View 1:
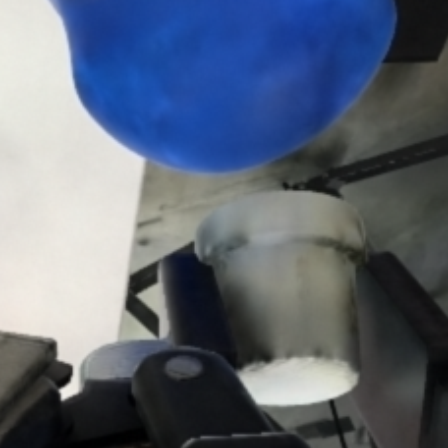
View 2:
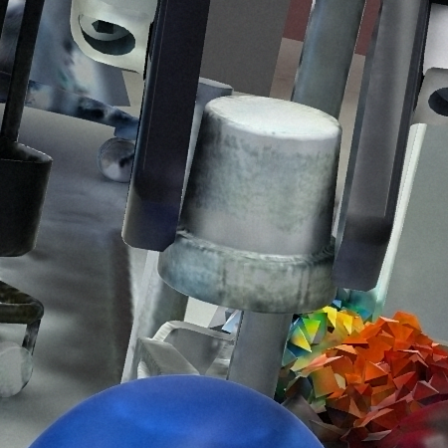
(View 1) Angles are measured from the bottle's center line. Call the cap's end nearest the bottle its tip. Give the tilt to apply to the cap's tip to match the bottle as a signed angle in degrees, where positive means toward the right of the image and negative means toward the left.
-5°
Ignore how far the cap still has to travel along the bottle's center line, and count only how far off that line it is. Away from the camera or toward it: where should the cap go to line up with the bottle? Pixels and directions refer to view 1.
Toward it
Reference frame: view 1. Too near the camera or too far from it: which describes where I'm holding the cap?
Too far from it.
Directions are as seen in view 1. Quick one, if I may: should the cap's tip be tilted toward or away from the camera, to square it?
Away
